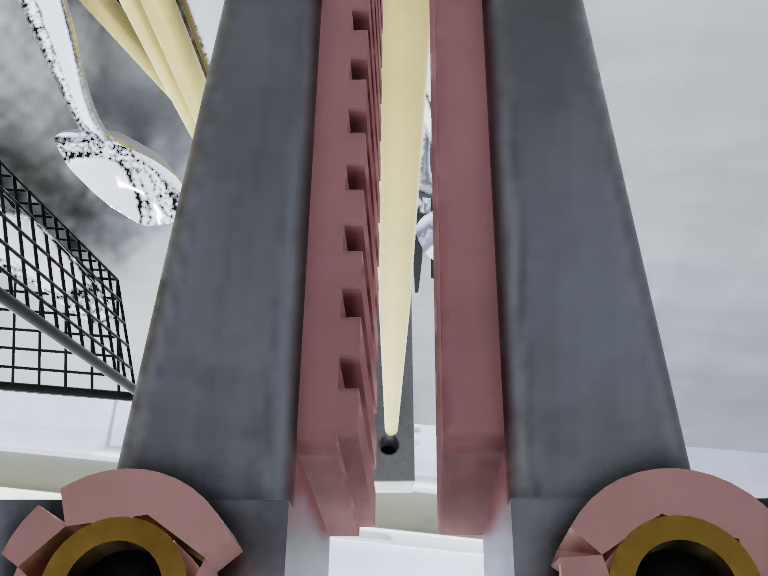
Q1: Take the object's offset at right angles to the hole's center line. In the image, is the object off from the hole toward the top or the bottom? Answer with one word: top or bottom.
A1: top

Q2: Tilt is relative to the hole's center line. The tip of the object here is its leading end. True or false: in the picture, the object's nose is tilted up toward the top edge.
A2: False

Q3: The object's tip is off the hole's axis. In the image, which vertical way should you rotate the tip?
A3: Up

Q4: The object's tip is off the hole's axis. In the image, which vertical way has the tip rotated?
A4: Down
